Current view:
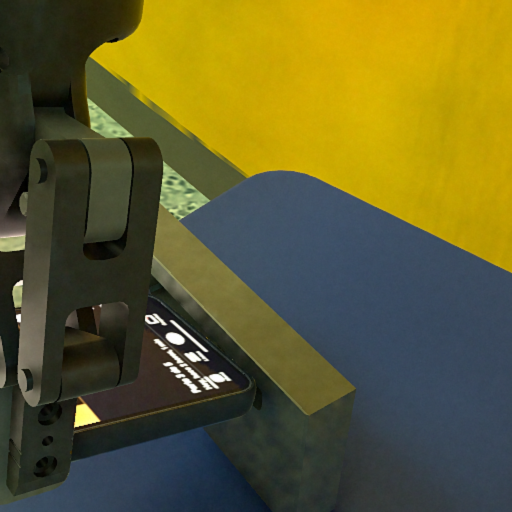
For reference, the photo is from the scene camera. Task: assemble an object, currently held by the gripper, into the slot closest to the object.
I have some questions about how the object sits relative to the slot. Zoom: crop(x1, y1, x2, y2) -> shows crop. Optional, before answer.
crop(80, 220, 350, 490)
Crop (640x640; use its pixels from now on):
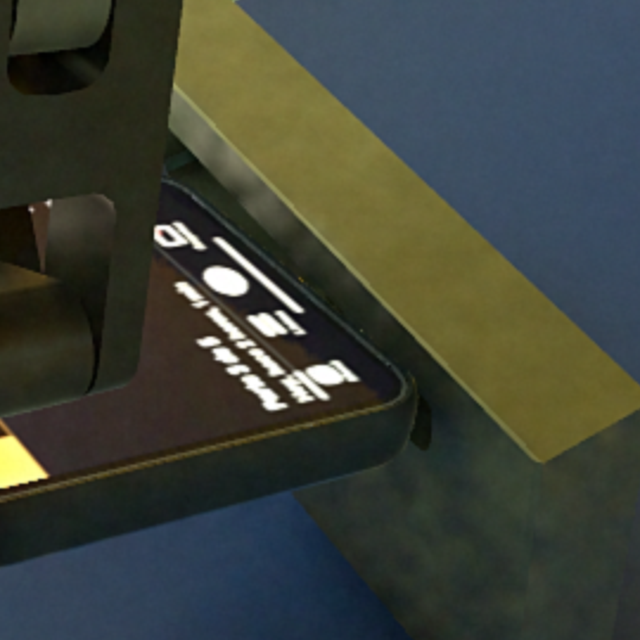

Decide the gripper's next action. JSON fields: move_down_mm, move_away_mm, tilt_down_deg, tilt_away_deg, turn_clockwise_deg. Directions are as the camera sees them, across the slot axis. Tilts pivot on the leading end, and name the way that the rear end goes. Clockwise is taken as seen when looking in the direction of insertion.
{"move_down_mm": -3.5, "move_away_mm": 3.9, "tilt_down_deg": 12, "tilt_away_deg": 12, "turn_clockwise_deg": 8}
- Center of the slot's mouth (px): (285, 278)
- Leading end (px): (293, 299)
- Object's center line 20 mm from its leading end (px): (183, 320)
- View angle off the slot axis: 67°
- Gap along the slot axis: 2.0 mm
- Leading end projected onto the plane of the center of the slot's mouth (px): (303, 294)
